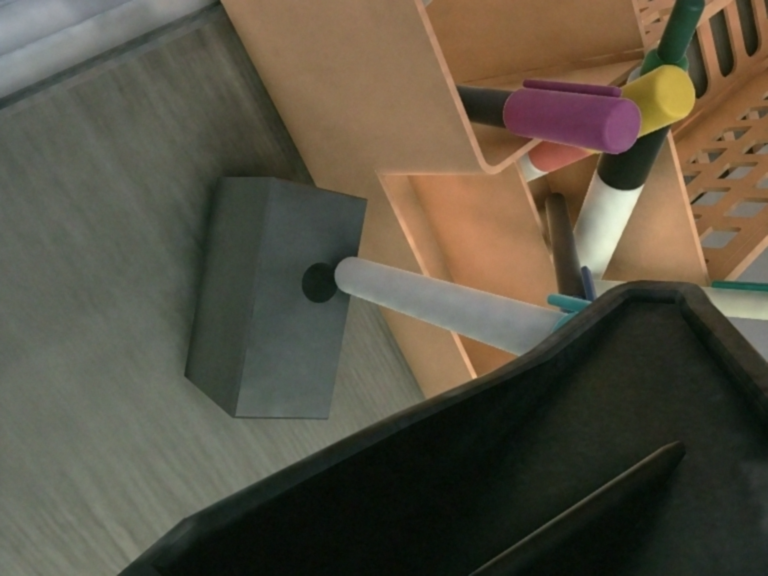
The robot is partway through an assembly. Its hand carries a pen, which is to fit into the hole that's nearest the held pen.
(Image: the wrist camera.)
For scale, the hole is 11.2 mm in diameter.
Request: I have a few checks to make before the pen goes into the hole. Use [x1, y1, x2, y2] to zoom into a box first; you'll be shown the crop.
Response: [290, 210, 470, 390]
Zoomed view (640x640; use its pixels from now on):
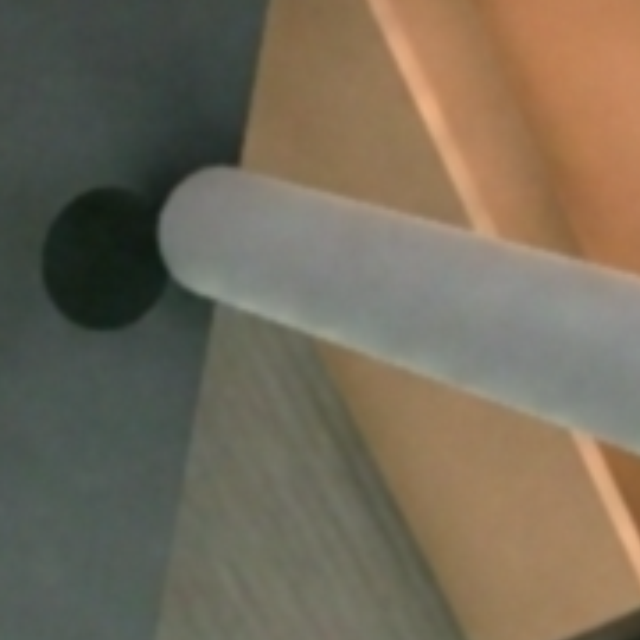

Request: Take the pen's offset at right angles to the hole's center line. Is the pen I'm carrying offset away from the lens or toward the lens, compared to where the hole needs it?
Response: It's offset away from the lens.

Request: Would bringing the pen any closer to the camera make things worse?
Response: No

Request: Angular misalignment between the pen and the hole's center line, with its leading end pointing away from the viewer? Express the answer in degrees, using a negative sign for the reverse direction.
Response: 0
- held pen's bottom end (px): [209, 228]
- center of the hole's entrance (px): [108, 259]
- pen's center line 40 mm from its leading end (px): [511, 323]
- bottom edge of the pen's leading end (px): [191, 290]
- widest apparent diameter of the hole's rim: 147 px
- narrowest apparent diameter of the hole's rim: 129 px
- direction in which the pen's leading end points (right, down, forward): [-0.52, -0.17, 0.84]
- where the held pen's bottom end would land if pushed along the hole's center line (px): [195, 224]
